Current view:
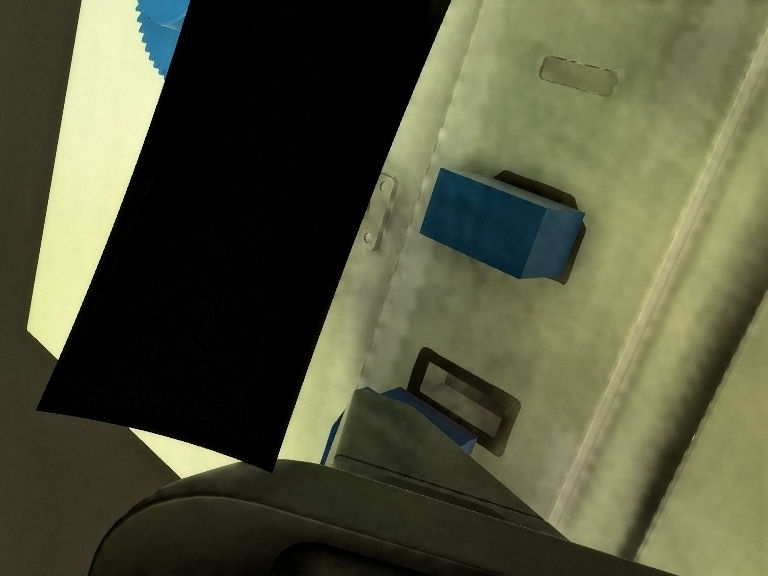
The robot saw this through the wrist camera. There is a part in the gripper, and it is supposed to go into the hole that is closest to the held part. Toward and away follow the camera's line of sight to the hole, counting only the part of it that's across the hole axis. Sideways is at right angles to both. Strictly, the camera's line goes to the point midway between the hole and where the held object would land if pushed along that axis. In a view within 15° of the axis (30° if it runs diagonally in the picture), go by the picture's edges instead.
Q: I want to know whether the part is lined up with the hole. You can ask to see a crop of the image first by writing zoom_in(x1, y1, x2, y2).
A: zoom_in(400, 330, 590, 520)
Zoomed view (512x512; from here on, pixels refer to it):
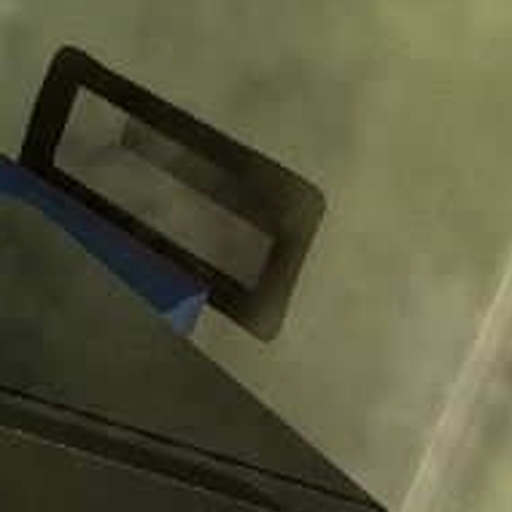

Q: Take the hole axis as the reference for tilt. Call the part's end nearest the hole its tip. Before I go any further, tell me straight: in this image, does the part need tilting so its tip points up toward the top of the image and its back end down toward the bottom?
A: No

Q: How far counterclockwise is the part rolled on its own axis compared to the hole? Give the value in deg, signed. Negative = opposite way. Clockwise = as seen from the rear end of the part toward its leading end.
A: -1

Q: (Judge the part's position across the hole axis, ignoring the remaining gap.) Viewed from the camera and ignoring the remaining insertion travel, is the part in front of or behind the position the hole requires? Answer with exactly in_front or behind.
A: behind

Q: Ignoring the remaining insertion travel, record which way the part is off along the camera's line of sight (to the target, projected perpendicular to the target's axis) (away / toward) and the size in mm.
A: Away, 2 mm
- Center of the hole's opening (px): [160, 186]
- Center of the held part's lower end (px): [86, 256]
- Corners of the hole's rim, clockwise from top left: [75, 81], [288, 207], [252, 298], [44, 167]
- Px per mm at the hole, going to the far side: 11.4
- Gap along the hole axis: 9 mm
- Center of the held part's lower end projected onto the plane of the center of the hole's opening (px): [149, 232]
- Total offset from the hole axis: 4 mm
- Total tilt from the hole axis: 3°
